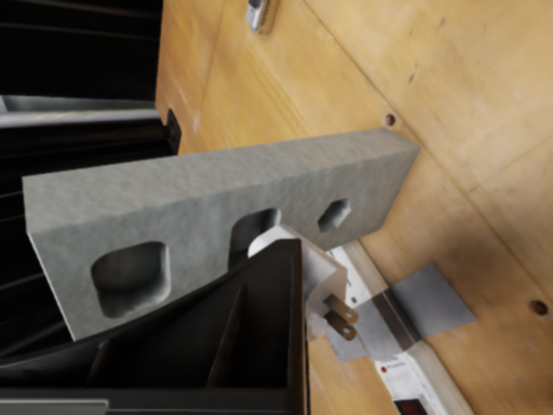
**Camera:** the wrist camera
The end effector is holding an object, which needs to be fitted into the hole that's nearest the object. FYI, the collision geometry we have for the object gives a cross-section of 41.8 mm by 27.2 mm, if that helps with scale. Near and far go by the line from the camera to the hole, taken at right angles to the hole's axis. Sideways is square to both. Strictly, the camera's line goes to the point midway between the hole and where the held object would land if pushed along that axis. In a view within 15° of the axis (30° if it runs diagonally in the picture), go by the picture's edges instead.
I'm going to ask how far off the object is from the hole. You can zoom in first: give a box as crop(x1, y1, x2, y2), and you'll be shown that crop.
crop(190, 80, 460, 350)
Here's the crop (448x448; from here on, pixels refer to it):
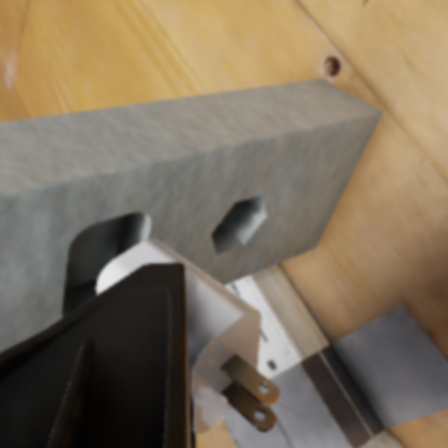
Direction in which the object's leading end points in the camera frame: [-0.64, -0.43, 0.64]
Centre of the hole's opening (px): (106, 269)

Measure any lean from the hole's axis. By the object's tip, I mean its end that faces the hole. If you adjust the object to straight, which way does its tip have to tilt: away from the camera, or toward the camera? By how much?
Toward the camera, 4 degrees

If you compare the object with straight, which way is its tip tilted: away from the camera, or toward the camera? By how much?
Away from the camera, 4 degrees
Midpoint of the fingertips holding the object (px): (168, 316)
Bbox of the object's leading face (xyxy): [92, 228, 168, 357]
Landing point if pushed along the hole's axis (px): (110, 264)

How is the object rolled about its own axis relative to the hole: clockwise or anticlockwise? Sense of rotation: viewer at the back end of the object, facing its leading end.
Anticlockwise

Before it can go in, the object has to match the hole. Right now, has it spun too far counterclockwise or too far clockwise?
counterclockwise
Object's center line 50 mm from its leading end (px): (251, 395)
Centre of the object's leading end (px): (134, 295)

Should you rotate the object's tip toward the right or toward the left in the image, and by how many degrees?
Toward the right, 9°

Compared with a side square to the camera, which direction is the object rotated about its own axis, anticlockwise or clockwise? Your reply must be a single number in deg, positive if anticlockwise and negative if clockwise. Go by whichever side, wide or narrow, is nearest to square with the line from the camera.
-26
